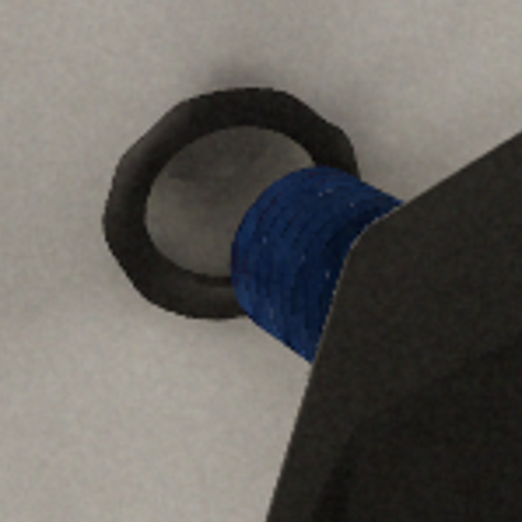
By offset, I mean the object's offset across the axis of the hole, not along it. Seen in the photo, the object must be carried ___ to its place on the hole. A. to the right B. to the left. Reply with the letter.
B
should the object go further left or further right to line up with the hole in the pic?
further left
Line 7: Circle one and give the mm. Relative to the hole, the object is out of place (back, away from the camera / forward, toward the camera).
Back, away from the camera, 1 mm
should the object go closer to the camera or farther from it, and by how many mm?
closer to the camera, 1 mm
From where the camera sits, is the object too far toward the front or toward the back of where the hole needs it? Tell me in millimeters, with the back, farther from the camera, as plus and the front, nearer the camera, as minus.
+1 mm
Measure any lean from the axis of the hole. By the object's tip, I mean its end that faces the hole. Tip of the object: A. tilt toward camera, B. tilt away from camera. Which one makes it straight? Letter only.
A
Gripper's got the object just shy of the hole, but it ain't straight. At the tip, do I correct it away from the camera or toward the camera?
Toward
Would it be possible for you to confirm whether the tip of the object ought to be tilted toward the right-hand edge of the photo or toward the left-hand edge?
It ought to be tilted toward the right-hand edge.
